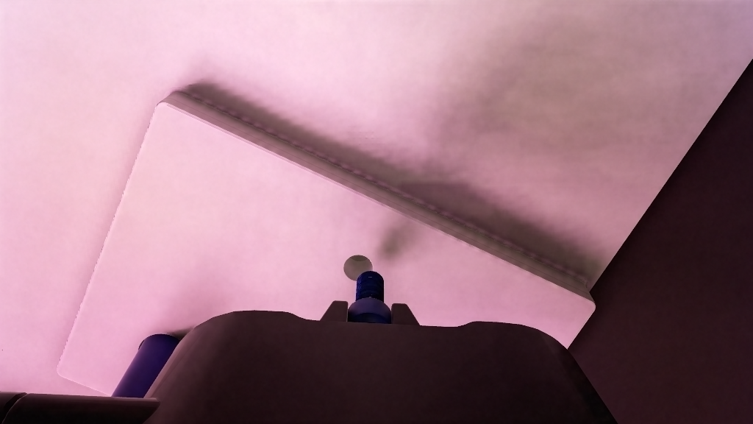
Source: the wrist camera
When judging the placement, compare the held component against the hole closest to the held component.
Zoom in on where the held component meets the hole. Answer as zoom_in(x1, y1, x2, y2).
zoom_in(330, 240, 430, 340)
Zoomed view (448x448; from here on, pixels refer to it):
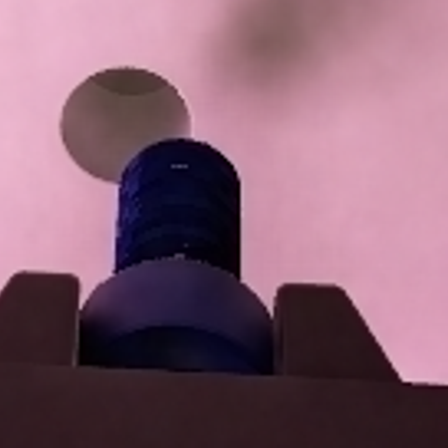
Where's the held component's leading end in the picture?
x=179, y=187
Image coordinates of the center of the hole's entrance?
x=126, y=126
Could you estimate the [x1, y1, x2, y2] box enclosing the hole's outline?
[62, 68, 189, 183]
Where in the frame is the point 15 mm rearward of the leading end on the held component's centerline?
x=174, y=300
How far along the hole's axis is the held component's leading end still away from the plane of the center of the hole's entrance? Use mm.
9 mm
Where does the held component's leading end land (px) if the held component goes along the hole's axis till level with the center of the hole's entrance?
x=181, y=130
